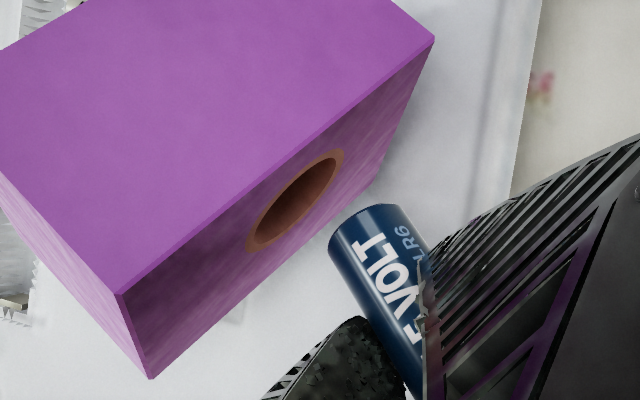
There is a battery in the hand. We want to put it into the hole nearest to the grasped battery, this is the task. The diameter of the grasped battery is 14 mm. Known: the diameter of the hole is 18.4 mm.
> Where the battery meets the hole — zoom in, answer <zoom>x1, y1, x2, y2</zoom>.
<zoom>230, 80, 550, 400</zoom>
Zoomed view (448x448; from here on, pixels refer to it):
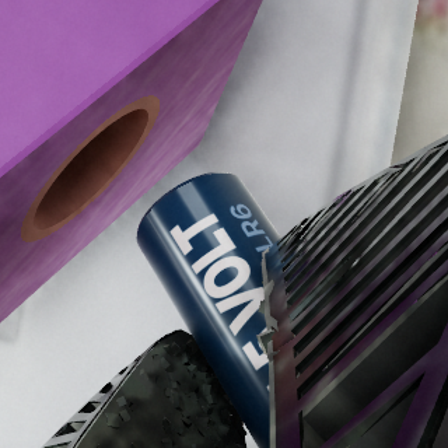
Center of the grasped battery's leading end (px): (187, 209)
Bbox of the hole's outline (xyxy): [33, 109, 148, 229]
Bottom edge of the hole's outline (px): (37, 229)
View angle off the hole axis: 75.5°
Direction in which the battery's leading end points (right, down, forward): [-0.45, -0.73, 0.51]
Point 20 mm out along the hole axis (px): (220, 291)
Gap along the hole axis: 10.6 mm
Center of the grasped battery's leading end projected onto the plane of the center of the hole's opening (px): (121, 148)

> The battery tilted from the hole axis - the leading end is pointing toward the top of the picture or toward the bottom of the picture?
Up

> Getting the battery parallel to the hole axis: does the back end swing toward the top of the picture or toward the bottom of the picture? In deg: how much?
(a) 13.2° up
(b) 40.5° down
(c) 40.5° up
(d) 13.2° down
a

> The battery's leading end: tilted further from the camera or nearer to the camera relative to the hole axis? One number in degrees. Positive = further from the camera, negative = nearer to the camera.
+18.4

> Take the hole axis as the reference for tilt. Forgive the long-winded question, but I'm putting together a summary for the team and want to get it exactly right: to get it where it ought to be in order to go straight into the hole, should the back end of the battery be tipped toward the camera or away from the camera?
Away

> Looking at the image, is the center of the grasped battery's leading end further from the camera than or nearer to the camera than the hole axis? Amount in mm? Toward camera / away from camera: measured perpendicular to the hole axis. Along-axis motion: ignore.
Further, 3.2 mm

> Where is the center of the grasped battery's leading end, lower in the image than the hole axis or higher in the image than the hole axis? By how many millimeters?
Higher, 4.2 mm

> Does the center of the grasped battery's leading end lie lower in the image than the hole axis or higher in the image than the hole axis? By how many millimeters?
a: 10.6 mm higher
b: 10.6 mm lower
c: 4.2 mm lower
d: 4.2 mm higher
d
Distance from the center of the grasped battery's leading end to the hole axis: 5.3 mm
